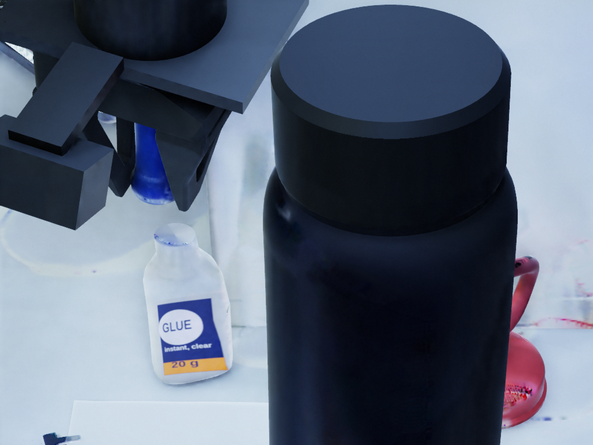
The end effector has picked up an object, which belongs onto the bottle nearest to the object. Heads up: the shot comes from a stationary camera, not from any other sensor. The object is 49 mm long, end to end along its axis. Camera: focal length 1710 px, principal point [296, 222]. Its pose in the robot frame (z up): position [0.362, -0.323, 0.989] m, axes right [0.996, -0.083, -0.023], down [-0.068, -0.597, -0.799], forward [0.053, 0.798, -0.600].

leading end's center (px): [158, 186]
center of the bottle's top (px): [174, 234]
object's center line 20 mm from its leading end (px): [153, 153]
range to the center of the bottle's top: 72.4 cm
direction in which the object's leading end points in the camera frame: [0.03, 0.67, 0.74]
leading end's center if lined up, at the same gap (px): [171, 196]
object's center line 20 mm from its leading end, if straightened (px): [154, 147]
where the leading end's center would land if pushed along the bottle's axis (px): [161, 225]
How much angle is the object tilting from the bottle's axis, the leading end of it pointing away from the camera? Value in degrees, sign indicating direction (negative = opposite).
+10.5
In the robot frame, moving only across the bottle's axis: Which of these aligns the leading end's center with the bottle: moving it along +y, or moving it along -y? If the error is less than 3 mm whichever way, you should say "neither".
-y
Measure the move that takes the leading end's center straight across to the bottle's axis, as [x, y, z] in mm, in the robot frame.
[5.5, -7.3, 0.0]
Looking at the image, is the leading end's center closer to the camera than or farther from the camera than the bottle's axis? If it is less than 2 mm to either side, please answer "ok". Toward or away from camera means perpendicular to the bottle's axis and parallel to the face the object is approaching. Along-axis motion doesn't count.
farther
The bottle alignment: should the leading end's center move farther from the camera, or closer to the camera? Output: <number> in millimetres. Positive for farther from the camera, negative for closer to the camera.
-7.5
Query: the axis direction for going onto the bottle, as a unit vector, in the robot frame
[0.00, 0.00, -1.00]
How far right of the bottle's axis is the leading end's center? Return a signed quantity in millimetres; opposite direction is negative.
-5.3
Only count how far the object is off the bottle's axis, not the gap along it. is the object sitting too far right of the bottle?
no
